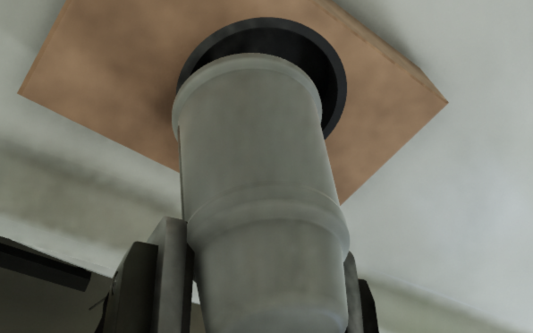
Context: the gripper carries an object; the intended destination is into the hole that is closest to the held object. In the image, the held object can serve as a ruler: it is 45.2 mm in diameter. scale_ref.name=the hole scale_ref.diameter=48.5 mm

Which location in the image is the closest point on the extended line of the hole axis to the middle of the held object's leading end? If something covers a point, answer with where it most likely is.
(265, 113)

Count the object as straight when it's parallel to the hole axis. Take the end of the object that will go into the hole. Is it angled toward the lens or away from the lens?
Toward the lens

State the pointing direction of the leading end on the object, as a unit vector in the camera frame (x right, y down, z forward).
[-0.09, -0.69, 0.72]

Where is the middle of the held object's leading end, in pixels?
(246, 115)

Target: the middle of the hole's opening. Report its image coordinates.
(262, 100)

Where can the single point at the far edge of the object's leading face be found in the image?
(258, 165)

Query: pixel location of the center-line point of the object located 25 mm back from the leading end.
(255, 174)

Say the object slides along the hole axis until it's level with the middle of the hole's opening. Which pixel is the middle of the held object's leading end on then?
(244, 102)

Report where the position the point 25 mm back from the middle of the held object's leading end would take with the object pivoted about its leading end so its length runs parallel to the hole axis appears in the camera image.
(255, 164)

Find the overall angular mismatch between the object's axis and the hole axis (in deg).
8
